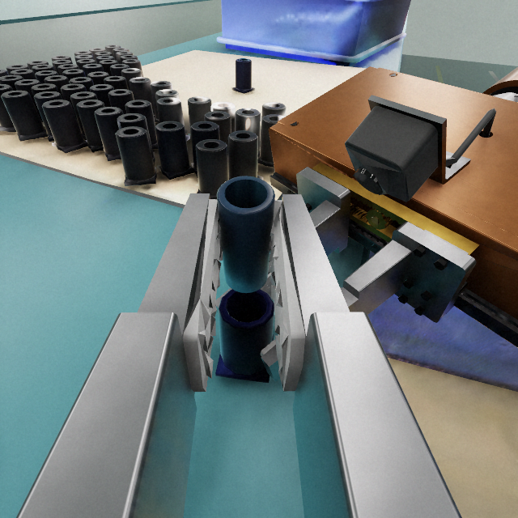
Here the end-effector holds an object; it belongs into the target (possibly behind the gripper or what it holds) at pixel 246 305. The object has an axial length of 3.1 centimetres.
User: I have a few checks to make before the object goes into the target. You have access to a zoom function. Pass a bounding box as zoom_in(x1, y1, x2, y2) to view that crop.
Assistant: zoom_in(140, 140, 390, 390)
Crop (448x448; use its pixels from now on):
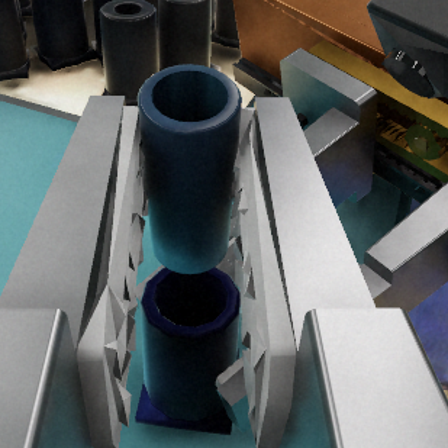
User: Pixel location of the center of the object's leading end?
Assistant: [190, 242]
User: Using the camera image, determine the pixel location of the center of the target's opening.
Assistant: [191, 295]
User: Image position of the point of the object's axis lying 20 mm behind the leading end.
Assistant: [190, 158]
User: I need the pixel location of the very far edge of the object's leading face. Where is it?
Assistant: [190, 211]
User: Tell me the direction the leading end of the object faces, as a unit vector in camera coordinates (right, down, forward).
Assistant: [-0.03, 0.61, 0.79]
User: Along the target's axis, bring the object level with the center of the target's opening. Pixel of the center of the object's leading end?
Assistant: [189, 313]
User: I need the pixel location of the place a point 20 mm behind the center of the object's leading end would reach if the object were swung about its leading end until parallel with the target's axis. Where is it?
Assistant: [191, 140]
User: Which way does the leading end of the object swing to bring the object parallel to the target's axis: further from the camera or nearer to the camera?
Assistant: Nearer
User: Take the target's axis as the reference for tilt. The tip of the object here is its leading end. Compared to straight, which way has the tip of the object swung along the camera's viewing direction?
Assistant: Away from the camera
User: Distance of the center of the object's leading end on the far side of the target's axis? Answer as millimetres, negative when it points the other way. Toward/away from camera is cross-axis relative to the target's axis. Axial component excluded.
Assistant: -4.1
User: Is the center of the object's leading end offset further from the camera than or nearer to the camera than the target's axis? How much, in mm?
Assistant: 4.1 mm nearer
